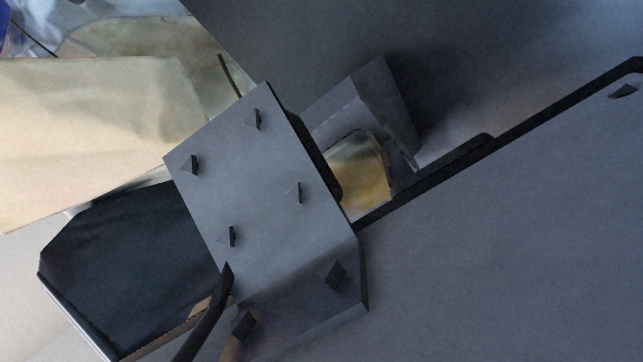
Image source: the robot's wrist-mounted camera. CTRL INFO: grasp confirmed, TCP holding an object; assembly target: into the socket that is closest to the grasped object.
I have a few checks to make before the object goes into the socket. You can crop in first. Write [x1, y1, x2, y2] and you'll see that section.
[250, 80, 430, 260]
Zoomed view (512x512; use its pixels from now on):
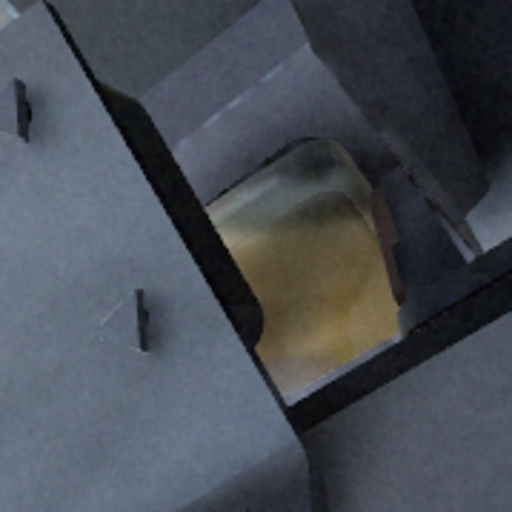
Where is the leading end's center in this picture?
(295, 256)
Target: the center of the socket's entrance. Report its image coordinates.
(289, 257)
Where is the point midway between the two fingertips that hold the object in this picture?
(305, 285)
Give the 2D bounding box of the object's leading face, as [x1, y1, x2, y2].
[153, 123, 432, 373]
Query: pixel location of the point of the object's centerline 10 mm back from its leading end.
(303, 286)
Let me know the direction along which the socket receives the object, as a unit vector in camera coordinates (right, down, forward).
[-0.09, -0.54, 0.83]
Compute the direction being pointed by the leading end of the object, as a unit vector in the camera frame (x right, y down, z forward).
[-0.06, -0.51, 0.86]
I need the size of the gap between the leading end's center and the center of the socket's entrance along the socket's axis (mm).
3.4 mm
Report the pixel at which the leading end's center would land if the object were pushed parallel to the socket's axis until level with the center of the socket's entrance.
(292, 245)
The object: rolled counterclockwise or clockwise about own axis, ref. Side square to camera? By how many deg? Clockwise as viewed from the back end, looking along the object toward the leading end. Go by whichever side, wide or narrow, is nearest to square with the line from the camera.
Counterclockwise, 19°
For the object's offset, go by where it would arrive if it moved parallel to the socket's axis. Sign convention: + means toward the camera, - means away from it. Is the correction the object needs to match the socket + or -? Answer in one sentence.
The correction is -.
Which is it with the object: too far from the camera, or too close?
Too close to the camera, 2.2 mm.
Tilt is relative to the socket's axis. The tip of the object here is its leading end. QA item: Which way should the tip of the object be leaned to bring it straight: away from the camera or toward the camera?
The tip should be leaned 3° toward the camera.
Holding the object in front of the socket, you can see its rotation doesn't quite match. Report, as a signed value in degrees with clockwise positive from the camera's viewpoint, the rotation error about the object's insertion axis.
+4 degrees
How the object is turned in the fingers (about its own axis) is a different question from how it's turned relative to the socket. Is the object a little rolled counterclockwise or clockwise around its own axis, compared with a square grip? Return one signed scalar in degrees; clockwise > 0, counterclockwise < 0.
0
